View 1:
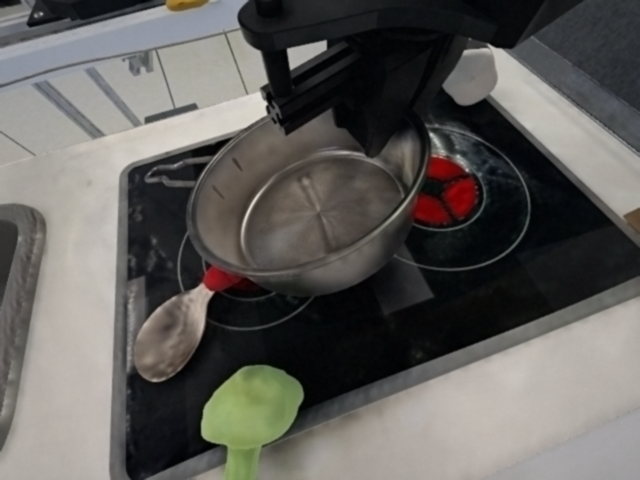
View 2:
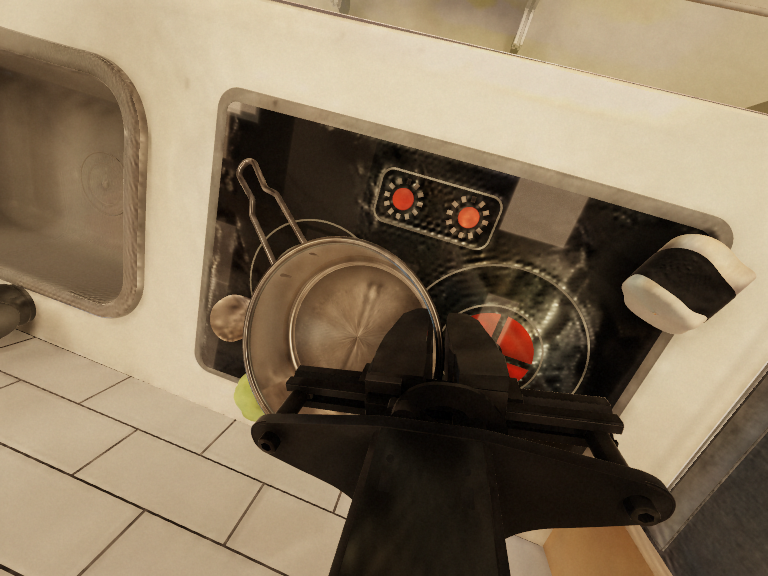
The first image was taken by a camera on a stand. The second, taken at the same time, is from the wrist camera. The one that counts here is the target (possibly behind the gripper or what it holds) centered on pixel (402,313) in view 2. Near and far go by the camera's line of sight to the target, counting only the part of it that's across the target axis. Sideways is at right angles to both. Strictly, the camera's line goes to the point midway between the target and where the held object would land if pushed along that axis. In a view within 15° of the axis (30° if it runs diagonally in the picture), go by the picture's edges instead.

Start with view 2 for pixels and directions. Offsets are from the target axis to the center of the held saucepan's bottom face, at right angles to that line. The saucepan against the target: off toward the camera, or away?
away
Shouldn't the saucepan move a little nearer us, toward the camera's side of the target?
Yes
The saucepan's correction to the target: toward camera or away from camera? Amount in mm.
Toward camera, 15 mm.
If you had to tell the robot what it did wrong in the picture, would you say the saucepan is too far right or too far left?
I'd say it's too far left.
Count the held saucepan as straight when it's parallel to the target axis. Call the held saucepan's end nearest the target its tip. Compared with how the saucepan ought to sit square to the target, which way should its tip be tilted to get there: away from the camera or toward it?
Toward it
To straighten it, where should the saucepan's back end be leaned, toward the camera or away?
It should be leaned away from the camera.
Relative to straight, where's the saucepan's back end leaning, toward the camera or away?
It's leaning toward the camera.
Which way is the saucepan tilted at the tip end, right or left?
Right
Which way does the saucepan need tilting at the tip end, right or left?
Left
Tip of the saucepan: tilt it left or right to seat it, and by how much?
Left by 11°
